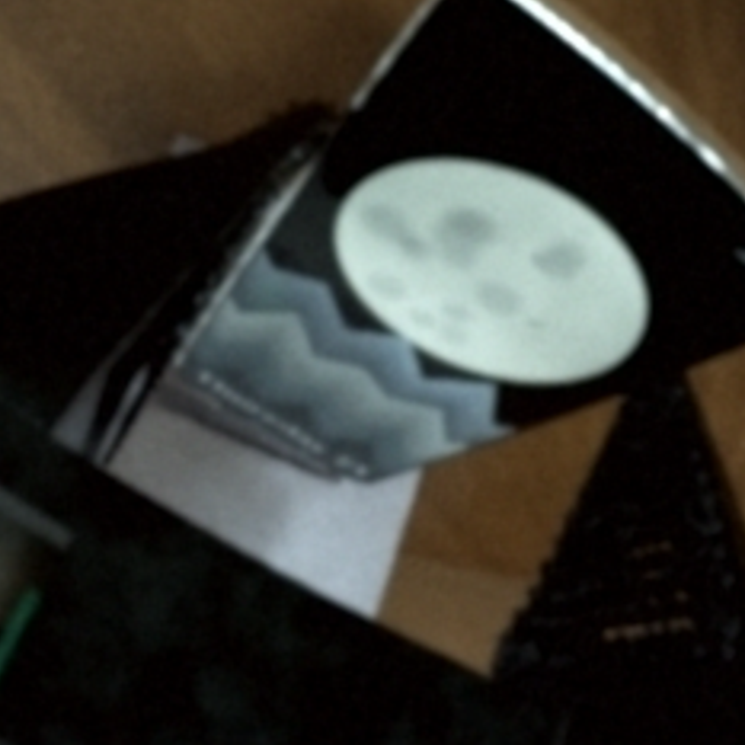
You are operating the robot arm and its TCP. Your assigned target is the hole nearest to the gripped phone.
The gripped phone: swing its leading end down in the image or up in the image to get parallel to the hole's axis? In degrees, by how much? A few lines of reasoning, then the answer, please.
Leading end at (273, 423)
50 mm back along its center line: (337, 379)
If it were straight, that would be at (331, 385)
The difference has a component of 7.0 px up in the image
At about 3.88 px/mm, that's 7.0 / 3.88 = 1.8 mm
Its tail end leans asin(1.8 / 50) = 2° that way, so its leading end points down in the image
=> 2° up
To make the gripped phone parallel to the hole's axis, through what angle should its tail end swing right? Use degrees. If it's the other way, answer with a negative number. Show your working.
Leading end at (273, 423)
50 mm back along its center line: (337, 379)
If it were straight, that would be at (331, 385)
The difference has a component of 5.8 px right
At about 3.75 px/mm, that's 5.8 / 3.75 = 1.5 mm
Its tail end leans asin(1.5 / 50) = 2° that way, so its leading end points left
=> -2
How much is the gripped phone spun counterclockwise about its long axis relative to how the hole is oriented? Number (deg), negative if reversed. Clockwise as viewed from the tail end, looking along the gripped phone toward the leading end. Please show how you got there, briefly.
Across its leading end, its midline runs from (183, 368) to (358, 474)
Matched to the hole, that would run from (178, 378) to (362, 464)
So it's rolled about 6° clockwise
=> -6
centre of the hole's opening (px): (252, 434)
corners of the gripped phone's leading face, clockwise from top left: (189, 359), (362, 464), (354, 483), (178, 378)
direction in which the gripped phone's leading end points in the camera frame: [-0.37, 0.29, 0.88]
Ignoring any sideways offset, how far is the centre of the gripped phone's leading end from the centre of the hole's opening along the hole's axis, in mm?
Hard to tell from this far: about 15 to 42 mm. A closer look would help.
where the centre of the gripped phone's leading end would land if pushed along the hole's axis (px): (247, 439)
